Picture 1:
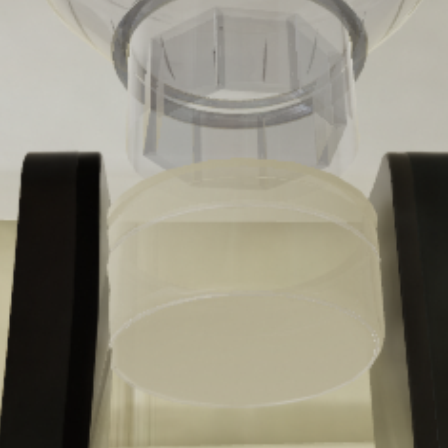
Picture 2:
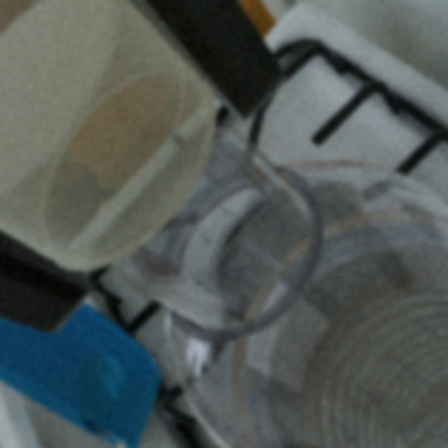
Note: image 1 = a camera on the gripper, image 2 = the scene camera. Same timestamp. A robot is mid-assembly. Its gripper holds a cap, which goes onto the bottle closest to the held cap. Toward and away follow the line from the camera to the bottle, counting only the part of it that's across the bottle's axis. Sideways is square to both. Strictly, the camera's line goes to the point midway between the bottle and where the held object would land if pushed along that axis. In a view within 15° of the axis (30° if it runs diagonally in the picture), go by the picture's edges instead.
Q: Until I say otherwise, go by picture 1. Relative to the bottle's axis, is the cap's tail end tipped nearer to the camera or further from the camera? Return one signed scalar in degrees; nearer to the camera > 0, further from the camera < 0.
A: 3

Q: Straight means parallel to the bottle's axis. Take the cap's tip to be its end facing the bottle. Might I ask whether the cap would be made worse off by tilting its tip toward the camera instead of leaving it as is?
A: No

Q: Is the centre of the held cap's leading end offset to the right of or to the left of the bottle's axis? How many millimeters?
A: Left, 1 mm

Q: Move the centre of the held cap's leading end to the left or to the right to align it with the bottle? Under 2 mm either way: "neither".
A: neither

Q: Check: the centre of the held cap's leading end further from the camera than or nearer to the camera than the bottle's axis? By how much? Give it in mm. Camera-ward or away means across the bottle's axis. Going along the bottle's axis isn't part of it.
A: Nearer, 1 mm
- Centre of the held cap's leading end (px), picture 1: [240, 234]
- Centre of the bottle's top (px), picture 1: [243, 140]
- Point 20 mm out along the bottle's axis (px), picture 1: [248, 312]
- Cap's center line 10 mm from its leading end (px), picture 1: [243, 325]
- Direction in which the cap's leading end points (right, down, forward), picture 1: [-0.04, -0.82, 0.57]
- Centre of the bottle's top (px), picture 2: [189, 212]
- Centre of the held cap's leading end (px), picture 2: [120, 163]
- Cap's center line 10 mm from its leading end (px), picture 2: [48, 107]
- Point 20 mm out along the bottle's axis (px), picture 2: [70, 118]
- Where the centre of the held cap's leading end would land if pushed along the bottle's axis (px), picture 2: [184, 213]
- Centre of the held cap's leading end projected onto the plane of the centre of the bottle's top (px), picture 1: [237, 136]
